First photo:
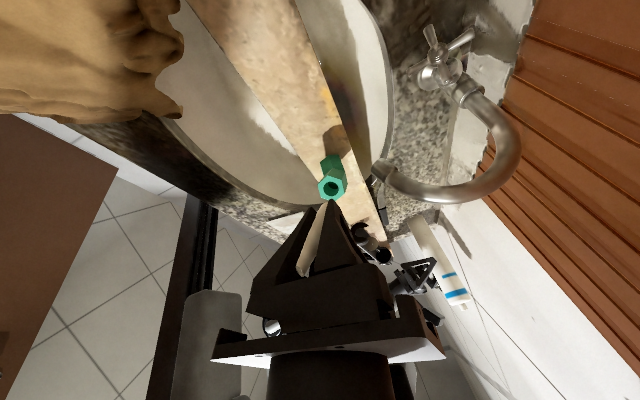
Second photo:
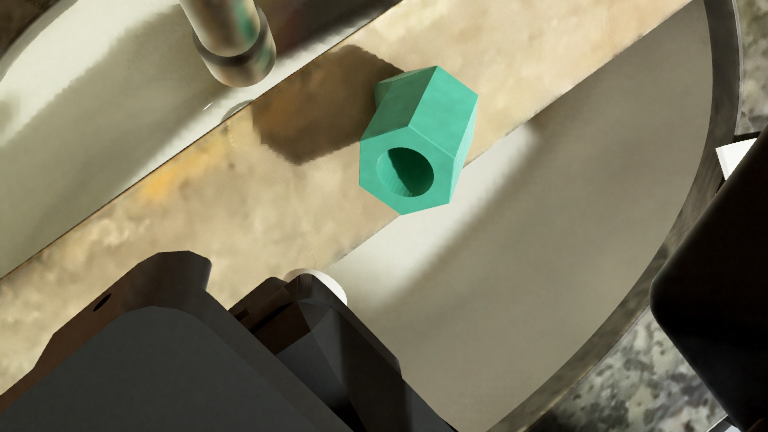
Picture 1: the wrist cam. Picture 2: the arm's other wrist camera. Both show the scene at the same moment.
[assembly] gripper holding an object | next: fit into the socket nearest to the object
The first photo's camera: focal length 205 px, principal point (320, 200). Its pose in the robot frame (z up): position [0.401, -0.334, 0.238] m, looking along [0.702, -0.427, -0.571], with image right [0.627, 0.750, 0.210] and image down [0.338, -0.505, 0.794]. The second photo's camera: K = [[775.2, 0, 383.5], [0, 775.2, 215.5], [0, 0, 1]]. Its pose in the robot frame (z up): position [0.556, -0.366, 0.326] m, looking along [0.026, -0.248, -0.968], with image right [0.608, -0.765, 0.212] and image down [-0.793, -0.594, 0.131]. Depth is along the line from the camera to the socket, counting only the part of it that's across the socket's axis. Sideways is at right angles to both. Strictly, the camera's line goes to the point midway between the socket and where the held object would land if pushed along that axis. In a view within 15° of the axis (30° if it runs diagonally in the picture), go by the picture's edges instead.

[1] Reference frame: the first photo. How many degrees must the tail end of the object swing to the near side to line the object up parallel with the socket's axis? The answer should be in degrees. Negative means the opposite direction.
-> 0
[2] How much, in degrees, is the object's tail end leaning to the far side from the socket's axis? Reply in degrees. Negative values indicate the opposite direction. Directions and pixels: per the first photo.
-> 0
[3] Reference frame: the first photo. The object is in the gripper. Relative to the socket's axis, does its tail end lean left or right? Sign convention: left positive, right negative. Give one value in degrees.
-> 1
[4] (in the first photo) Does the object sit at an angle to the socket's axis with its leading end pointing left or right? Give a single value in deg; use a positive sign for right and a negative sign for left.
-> 1
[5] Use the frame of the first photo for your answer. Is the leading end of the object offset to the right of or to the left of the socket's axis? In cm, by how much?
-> right, 0.83 cm
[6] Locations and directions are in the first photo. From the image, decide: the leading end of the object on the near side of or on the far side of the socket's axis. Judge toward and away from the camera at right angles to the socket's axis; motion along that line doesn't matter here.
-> near side
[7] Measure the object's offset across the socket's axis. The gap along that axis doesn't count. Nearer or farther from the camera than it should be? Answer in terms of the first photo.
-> nearer
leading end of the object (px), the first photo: (329, 211)
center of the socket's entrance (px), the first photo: (330, 189)
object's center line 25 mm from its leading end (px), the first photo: (322, 223)
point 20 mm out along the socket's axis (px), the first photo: (327, 194)
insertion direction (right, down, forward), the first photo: [0.22, -0.36, 0.91]
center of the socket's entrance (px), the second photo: (404, 172)
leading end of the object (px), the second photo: (313, 294)
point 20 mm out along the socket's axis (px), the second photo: (388, 209)
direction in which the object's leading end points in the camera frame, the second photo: [0.28, -0.60, 0.75]
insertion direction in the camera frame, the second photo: [0.27, -0.59, 0.76]
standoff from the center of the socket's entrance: 6.91 cm
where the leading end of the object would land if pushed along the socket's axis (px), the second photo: (389, 145)
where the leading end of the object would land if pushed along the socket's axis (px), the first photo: (339, 187)
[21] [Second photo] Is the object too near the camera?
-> Yes
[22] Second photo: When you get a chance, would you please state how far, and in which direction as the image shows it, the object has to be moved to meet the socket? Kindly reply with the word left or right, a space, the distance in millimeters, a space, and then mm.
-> right 8.0 mm
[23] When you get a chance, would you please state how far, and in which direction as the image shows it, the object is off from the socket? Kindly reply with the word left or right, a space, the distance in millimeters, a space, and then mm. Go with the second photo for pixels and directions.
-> left 8.0 mm
